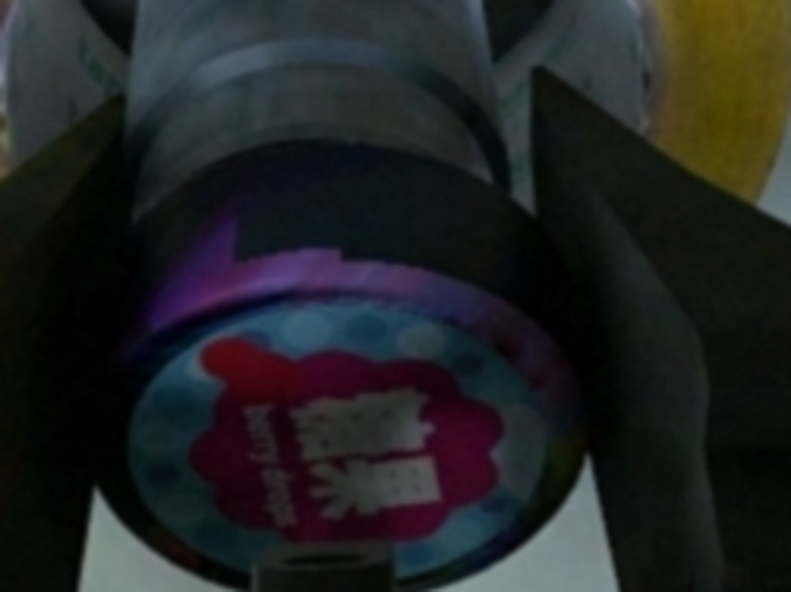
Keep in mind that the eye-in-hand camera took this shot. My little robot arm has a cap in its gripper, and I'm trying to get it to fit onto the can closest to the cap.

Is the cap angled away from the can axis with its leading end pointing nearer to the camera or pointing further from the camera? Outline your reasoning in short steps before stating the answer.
Leading end at (335, 323)
10 mm back along its center line: (336, 396)
If it were straight, that would be at (337, 394)
The difference has a component of 2.8 px further from the camera
At about 7.27 px/mm, that's 2.8 / 7.27 = 0.4 mm
Its back end leans asin(0.4 / 10) = 2° that way, so its leading end points nearer to the camera
Final answer: Nearer
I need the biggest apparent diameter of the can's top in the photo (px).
378
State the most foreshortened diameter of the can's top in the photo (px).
282
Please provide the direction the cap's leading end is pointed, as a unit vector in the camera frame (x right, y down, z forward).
[-0.01, -0.58, 0.82]
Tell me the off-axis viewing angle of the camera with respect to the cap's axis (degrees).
46
